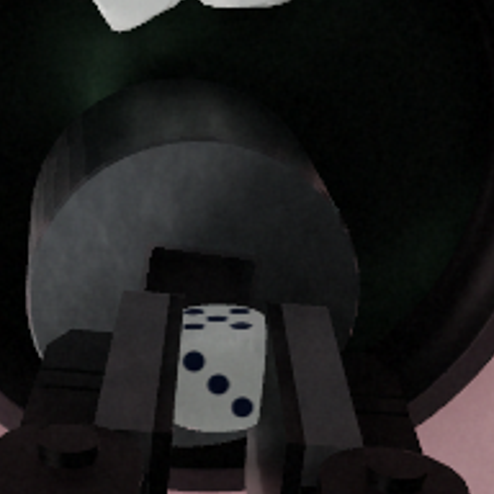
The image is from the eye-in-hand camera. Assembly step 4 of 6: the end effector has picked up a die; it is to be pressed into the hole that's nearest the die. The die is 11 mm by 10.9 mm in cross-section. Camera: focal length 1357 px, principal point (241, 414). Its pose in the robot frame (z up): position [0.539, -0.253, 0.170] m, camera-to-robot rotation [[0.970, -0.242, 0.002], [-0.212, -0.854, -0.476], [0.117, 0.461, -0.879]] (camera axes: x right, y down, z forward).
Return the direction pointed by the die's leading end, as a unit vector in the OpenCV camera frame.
[-0.03, -0.37, 0.93]
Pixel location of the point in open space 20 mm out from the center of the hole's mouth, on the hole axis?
(213, 380)
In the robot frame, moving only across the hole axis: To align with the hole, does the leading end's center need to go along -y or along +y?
+y
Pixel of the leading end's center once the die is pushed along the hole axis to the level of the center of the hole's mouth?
(214, 341)
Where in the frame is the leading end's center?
(216, 350)
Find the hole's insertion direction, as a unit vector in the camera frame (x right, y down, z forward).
[-0.12, -0.46, 0.88]
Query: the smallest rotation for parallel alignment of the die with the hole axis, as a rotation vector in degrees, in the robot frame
[7, 3, 0]
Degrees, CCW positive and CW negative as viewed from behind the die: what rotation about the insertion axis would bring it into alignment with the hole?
-11°
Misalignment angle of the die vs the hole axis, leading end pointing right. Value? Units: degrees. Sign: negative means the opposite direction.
4
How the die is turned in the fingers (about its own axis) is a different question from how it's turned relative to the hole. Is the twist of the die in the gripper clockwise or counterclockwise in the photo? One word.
counterclockwise
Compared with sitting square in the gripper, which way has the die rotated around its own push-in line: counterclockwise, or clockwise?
It has rotated counterclockwise, by 6 degrees.
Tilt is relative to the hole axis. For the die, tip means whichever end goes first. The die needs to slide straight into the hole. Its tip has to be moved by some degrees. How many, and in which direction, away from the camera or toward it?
7 degrees, toward the camera.
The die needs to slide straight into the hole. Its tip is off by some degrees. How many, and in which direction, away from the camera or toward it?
7 degrees, away from the camera.
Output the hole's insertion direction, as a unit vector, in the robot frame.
[0.00, 0.00, -1.00]
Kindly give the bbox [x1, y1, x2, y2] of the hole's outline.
[136, 246, 256, 355]
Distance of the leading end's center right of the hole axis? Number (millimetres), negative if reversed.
1.1
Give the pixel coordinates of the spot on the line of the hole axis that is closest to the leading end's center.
(197, 310)
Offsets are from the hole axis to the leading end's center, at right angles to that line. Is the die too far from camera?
Yes
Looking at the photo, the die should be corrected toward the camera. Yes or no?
Yes
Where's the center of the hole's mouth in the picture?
(195, 302)
